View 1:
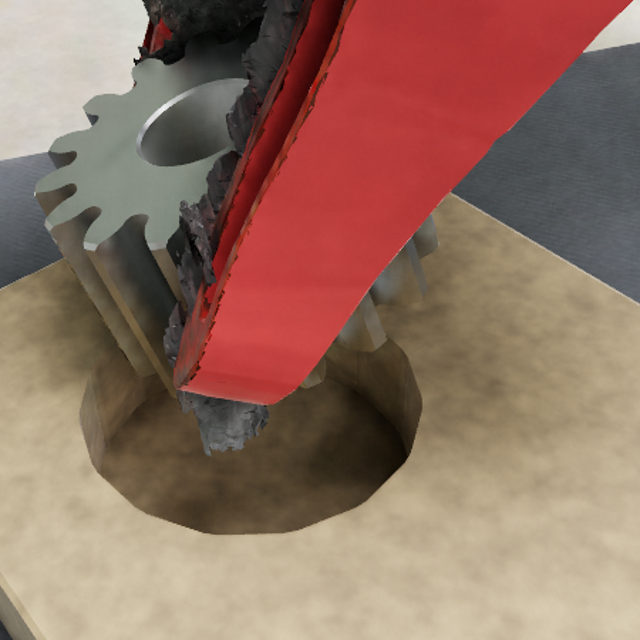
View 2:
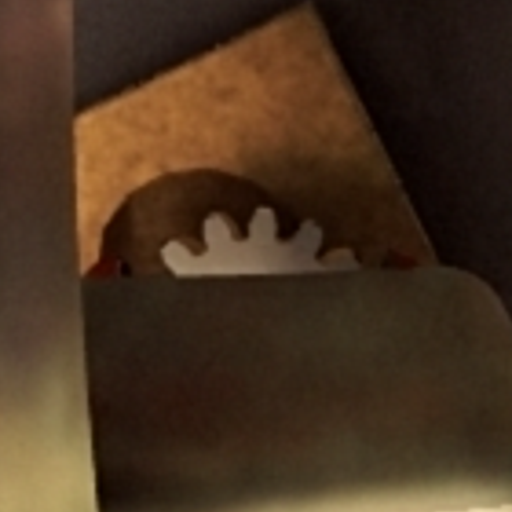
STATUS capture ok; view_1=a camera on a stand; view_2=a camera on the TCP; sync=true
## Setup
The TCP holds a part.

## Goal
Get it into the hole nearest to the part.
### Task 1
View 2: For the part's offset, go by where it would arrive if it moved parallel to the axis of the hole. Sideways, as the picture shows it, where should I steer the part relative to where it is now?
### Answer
Further left
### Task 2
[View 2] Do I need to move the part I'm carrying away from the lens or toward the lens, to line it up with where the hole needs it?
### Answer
I need to move it toward the lens.
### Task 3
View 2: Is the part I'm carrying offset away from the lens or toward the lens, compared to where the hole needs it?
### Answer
It's offset away from the lens.
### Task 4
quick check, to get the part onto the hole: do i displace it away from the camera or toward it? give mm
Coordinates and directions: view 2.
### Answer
toward the camera, 2.7 mm
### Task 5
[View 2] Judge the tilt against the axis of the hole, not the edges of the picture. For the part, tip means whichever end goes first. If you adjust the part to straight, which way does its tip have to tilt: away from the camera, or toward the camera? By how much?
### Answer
Toward the camera, 16.9 degrees
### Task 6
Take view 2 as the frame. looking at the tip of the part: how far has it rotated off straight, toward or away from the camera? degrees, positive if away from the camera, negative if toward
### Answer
+16.9°
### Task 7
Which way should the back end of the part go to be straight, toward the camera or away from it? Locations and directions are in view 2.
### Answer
Away from the camera, by 16.9°.
